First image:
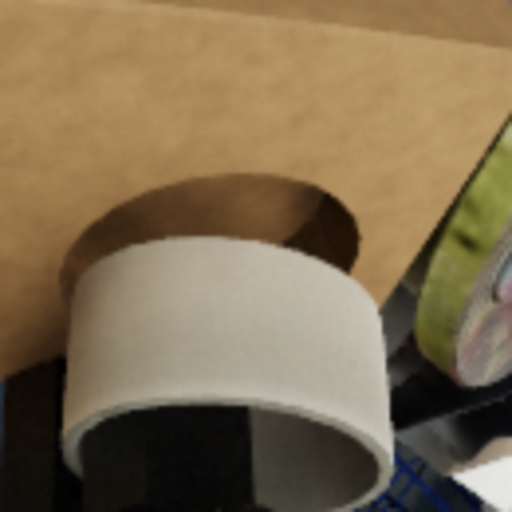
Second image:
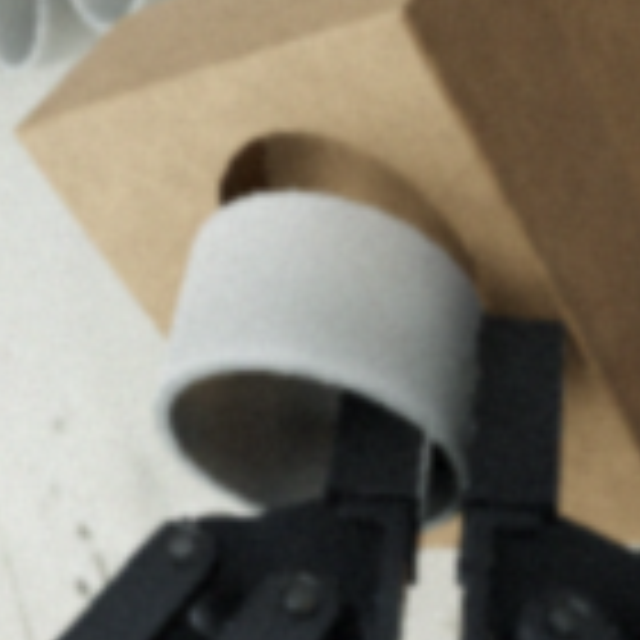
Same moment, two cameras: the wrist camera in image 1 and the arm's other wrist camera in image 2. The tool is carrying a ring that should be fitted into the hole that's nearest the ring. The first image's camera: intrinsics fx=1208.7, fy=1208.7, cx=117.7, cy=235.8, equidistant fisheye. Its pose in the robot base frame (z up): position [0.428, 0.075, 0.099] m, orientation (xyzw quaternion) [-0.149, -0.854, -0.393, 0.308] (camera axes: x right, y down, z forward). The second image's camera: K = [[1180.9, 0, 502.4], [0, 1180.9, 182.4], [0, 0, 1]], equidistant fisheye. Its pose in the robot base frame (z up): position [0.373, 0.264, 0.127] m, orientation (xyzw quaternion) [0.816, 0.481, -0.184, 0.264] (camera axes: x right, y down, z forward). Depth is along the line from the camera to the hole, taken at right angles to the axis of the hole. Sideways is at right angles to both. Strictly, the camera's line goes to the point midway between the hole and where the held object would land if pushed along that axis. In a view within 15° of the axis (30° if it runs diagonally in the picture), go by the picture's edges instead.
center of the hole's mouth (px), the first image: (215, 267)
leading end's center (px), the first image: (229, 317)
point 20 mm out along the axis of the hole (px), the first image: (272, 420)
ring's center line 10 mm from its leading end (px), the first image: (230, 399)
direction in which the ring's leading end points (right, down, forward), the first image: [0.04, -0.80, 0.60]
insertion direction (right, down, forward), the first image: [-0.24, -0.74, 0.63]
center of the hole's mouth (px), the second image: (350, 270)
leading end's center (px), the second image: (340, 301)
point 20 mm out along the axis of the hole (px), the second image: (270, 414)
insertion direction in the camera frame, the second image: [0.29, -0.62, 0.73]
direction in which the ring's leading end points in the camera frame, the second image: [0.05, -0.76, 0.65]
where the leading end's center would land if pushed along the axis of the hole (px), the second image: (361, 264)
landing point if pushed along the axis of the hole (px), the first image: (214, 278)
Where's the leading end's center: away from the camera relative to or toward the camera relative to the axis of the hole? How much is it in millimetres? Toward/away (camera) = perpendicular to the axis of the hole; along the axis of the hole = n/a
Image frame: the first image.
1.8 mm away
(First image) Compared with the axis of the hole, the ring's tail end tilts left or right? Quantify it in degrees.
16.4° left
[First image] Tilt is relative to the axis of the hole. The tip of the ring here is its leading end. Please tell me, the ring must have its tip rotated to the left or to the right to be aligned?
To the left.
